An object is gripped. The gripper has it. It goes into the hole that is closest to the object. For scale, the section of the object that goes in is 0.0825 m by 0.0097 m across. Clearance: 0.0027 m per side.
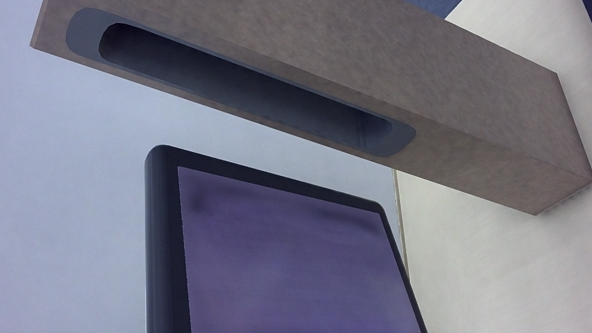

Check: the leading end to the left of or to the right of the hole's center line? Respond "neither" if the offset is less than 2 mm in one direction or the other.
Right
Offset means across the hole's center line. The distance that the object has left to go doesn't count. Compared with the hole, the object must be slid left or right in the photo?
Left
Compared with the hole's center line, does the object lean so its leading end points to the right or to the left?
Left
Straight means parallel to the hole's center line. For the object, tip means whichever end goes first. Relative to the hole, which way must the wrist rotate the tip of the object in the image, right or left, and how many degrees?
Right, 9 degrees
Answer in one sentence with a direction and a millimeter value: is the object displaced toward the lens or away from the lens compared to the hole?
It is displaced 29.3 mm away from the lens.
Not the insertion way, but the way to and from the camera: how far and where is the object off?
29.3 mm too far from the camera
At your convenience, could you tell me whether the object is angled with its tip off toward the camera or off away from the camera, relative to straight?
Away
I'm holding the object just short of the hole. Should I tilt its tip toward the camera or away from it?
Toward the camera.
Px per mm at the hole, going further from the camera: 2.4
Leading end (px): [273, 180]
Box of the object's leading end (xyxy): [144, 138, 380, 213]
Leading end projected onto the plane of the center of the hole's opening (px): [273, 154]
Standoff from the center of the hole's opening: 9.7 mm
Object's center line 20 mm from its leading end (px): [284, 231]
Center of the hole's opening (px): [258, 93]
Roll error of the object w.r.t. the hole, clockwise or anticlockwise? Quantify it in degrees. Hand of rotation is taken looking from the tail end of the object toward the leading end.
2° clockwise
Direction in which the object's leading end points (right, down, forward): [-0.17, -0.72, 0.68]
